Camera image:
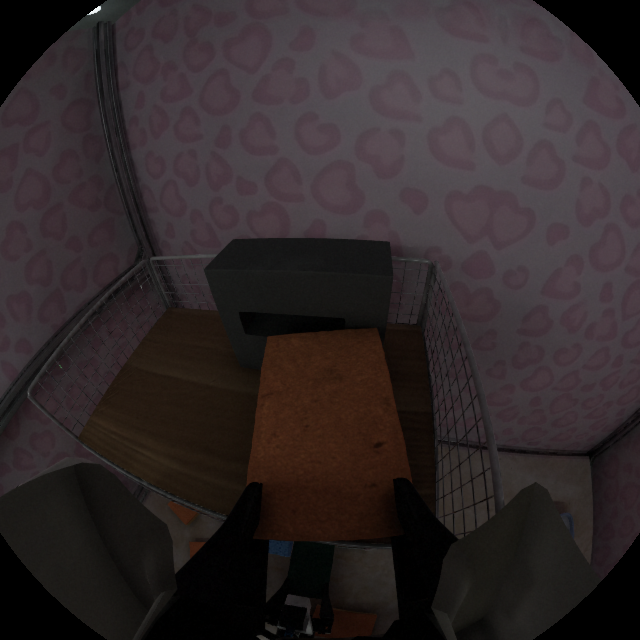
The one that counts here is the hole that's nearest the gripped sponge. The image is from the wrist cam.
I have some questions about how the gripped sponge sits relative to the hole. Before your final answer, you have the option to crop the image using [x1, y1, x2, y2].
[120, 250, 470, 600]
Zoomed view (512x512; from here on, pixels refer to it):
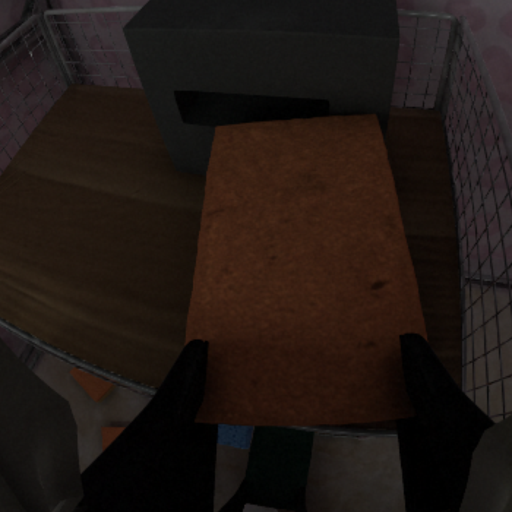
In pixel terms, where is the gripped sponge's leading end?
(296, 131)
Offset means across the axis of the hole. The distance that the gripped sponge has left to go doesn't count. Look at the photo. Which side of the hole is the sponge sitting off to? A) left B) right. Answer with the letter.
B
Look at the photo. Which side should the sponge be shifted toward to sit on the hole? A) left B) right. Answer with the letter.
A
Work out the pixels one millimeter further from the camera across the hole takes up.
1.5
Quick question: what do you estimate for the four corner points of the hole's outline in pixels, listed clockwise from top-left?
(171, 88), (329, 100), (328, 138), (183, 124)
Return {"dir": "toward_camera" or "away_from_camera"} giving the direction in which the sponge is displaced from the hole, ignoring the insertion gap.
{"dir": "toward_camera"}
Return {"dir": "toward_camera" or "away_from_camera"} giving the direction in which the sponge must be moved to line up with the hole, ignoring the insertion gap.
{"dir": "away_from_camera"}
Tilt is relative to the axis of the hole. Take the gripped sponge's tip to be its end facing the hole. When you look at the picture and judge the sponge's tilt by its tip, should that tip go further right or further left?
The tip should go further right.
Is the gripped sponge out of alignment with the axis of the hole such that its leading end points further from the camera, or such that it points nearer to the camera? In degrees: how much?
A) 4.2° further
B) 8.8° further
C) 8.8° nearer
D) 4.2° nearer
A
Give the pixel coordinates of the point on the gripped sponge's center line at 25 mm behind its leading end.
(298, 178)
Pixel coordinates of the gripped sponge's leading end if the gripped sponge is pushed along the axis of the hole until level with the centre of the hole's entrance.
(299, 119)
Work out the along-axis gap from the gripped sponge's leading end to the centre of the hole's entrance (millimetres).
7
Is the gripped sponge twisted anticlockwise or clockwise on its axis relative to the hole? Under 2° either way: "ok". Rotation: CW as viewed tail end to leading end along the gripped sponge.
ok
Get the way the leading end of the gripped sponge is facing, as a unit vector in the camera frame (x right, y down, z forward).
[-0.02, -0.65, 0.76]
